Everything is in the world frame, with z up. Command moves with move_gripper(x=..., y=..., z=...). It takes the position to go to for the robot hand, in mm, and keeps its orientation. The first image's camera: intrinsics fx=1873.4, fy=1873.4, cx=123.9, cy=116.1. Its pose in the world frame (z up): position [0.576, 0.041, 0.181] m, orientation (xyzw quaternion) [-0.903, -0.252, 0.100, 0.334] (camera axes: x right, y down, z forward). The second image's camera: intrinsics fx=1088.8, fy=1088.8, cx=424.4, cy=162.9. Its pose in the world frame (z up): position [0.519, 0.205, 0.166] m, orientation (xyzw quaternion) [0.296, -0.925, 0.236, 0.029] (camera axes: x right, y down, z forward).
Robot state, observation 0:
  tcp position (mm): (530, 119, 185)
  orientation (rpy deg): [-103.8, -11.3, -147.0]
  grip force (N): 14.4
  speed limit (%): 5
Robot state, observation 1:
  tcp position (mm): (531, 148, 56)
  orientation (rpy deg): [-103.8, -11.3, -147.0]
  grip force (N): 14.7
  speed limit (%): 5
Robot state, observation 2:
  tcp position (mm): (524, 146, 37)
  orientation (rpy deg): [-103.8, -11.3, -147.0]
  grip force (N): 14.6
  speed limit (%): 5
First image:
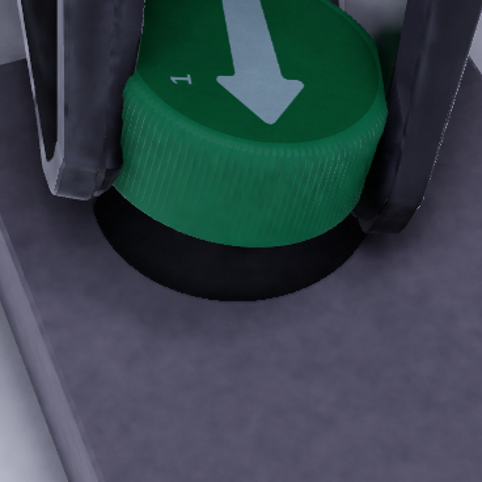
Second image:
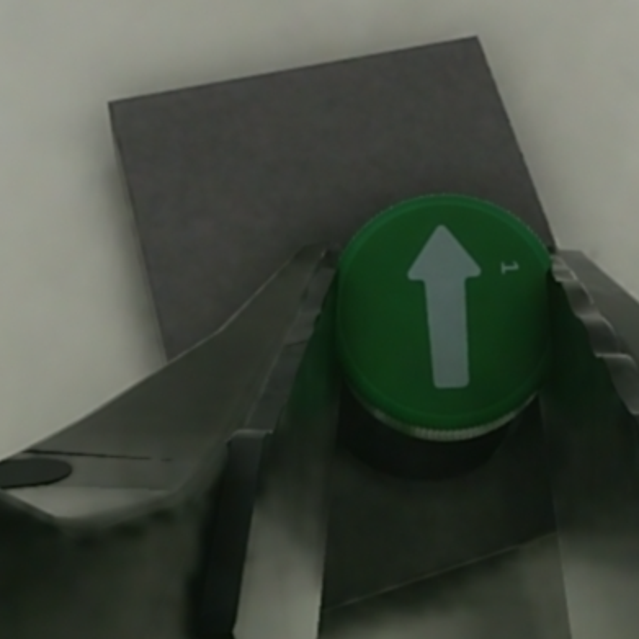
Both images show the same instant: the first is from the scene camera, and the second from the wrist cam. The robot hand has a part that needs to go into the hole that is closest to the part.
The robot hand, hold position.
move_gripper(x=524, y=146, z=37)
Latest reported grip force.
14.6 N
